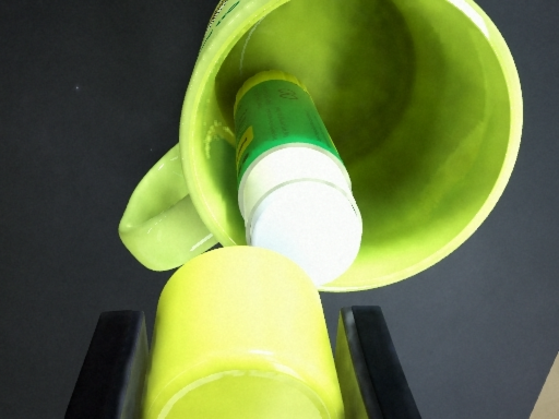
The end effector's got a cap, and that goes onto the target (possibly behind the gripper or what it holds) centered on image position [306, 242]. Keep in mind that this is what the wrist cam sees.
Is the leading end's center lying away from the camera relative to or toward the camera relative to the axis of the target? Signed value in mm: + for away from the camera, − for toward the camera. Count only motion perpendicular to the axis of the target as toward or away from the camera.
0.5
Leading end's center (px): [240, 316]
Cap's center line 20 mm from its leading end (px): [241, 392]
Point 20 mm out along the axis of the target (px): [318, 291]
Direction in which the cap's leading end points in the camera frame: [-0.07, -0.44, 0.90]
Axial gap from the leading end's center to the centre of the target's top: 24.2 mm
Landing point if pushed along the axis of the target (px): [238, 253]
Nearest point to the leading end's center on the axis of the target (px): [321, 303]
